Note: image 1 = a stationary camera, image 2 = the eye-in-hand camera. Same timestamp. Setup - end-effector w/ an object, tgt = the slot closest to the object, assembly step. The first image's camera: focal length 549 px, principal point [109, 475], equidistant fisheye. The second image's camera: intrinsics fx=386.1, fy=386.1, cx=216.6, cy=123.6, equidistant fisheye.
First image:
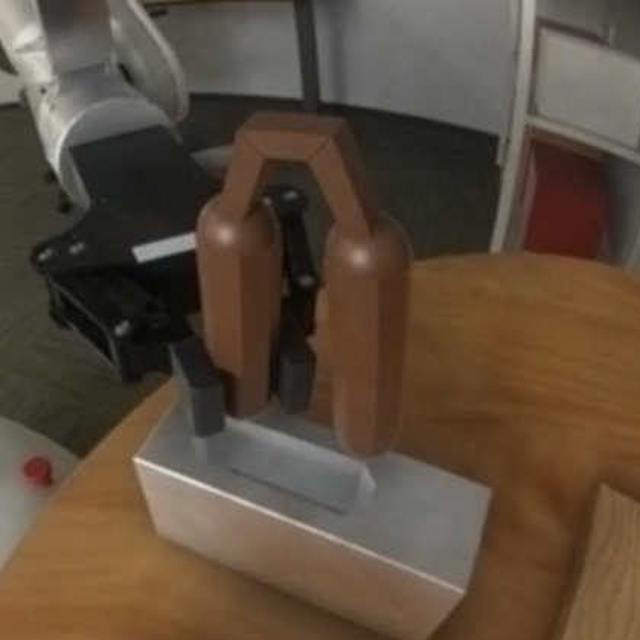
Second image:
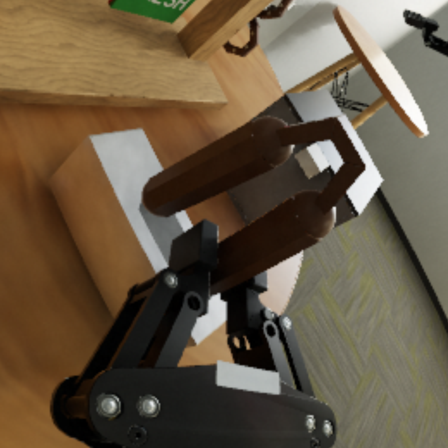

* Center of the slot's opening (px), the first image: [281, 461]
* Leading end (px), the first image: [303, 427]
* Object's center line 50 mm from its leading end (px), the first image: [303, 270]
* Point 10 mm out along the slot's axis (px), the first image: [282, 437]
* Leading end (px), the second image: [170, 242]
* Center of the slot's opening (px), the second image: [176, 248]
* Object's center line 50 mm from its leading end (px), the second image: [271, 188]
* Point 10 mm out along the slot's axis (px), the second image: [192, 240]
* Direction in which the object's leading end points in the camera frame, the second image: [-0.70, 0.51, 0.50]
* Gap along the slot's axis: 0.0068 m
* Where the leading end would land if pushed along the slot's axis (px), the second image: [160, 248]
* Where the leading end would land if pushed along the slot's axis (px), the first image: [302, 443]

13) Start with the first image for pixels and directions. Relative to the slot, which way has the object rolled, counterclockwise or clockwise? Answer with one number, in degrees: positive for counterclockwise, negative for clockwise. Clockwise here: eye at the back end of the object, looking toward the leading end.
+1.8

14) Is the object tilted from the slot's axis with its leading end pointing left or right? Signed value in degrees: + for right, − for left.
+1.6

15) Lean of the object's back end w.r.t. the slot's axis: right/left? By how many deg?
Left, 1.6°

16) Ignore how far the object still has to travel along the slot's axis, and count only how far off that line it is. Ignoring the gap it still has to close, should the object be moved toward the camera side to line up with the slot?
Yes

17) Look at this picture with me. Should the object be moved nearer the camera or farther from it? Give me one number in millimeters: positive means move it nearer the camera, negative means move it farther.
+6.4 mm
